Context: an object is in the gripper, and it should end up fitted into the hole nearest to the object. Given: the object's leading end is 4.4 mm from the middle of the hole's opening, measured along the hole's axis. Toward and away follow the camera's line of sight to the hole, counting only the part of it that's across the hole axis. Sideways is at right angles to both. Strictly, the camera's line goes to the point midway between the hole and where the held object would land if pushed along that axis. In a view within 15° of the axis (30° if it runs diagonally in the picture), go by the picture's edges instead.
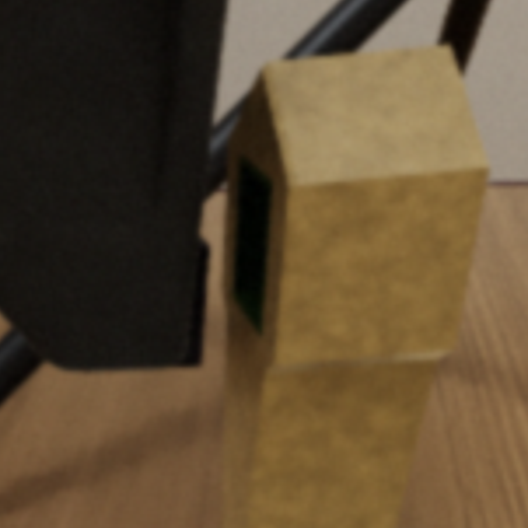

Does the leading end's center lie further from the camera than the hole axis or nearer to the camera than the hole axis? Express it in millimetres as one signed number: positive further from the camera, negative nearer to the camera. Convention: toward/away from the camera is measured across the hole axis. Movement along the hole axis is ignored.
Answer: 3.3
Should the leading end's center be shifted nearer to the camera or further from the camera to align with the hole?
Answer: nearer
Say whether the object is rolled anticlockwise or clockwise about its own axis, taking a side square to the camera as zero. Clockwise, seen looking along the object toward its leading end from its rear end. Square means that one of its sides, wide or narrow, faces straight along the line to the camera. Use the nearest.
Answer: clockwise
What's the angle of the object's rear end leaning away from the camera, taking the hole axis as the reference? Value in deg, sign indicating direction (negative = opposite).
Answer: 0
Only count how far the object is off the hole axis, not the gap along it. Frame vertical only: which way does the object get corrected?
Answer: Toward the top
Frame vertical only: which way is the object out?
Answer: Toward the bottom
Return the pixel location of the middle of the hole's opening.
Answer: (250, 244)
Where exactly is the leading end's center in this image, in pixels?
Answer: (196, 291)
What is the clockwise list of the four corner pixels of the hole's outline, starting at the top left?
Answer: (240, 162), (270, 189), (260, 327), (233, 290)
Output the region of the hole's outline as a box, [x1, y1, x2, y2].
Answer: [233, 162, 270, 327]
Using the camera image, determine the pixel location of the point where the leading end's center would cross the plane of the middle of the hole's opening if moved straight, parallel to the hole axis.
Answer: (242, 287)
